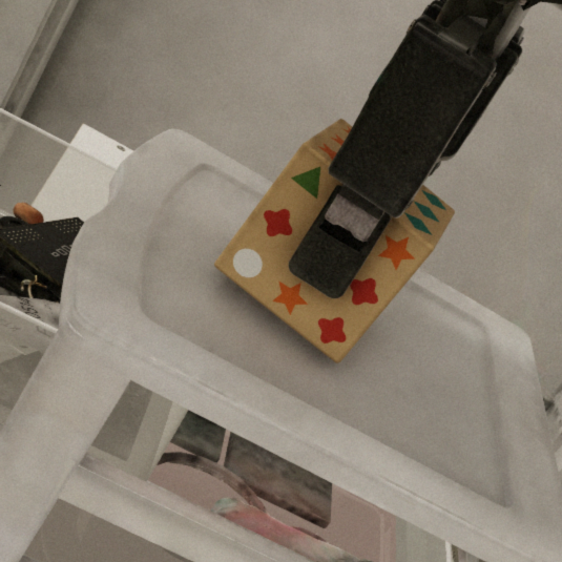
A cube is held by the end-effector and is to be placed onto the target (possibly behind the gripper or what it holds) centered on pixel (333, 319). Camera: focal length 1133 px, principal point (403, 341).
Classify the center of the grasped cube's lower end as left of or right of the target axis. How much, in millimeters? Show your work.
Lower end at (295, 293), target at (333, 319)
Gap along the axis ≈ 3.8 mm
Pushed straight on, it lands at (290, 300)
Its miss has a component of 46.6 px left
Scale that way ≈ 2.58 px/mm
Offset = 46.6 / 2.58 = 18.1 mm
So: Left, 18.1 mm
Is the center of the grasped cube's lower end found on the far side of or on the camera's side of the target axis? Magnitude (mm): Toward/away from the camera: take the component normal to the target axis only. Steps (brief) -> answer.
Lower end at (295, 293), target at (333, 319)
Gap along the axis ≈ 3.8 mm
Pushed straight on, it lands at (290, 300)
Its miss has a component of 8.3 px towards the camera
Scale that way ≈ 1.11 px/mm
Offset = 8.3 / 1.11 = 7.5 mm
So: Camera's side, 7.5 mm
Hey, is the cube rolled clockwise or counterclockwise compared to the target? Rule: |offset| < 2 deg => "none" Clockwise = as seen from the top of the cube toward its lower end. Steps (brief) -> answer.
Across its lower end, its midline runs from (236, 245) to (354, 339)
Matched to the target, that would run from (232, 251) to (356, 332)
So it's rolled about 14° clockwise
So: Clockwise
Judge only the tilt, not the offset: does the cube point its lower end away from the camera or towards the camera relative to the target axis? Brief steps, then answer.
Lower end at (295, 293)
10 mm back along its center line: (310, 274)
If it were straight, that would be at (308, 273)
The difference has a component of 0.5 px away from the camera
At about 1.08 px/mm, that's 0.5 / 1.08 = 0.5 mm
Its top leans asin(0.5 / 10) = 3° that way, so its lower end points towards the camera
So: Towards
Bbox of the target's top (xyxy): [113, 156, 512, 515]
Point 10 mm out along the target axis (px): (347, 300)
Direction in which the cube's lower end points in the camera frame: [-0.60, 0.71, 0.36]
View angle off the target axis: 65 deg
